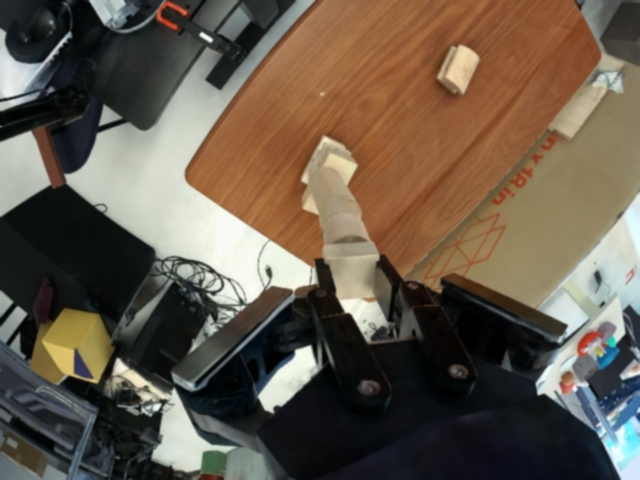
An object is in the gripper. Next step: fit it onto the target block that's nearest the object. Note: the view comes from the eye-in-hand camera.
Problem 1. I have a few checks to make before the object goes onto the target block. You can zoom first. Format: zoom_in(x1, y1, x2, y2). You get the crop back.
zoom_in(290, 210, 390, 310)
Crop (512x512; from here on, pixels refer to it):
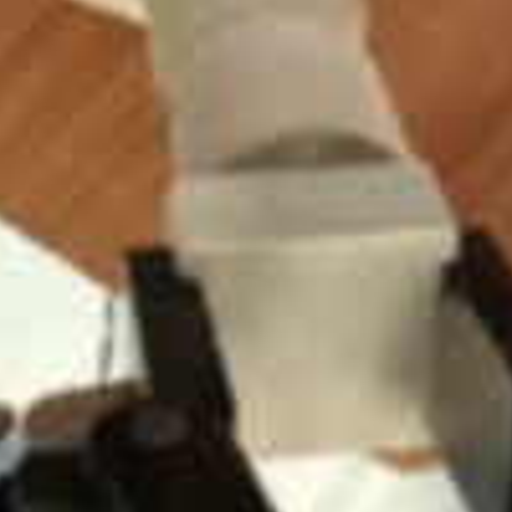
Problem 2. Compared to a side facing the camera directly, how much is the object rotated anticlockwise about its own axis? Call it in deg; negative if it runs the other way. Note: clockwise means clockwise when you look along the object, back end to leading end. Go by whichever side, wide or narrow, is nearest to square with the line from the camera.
-14
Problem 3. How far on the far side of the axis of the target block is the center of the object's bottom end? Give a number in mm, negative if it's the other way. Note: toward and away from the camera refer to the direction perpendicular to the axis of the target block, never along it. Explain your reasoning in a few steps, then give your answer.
Leading end at (293, 277), target block at (309, 238)
Gap along the axis ≈ 3.4 mm
Pushed straight on, it lands at (289, 260)
Its miss has a component of 16.2 px further from the camera
Scale that way ≈ 7.13 px/mm
Offset = 16.2 / 7.13 = 2.3 mm
=> 2.3
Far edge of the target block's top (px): (334, 335)
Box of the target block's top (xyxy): [186, 129, 430, 339]
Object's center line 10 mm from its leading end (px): (308, 329)
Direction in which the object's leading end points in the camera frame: [-0.09, -0.51, 0.86]
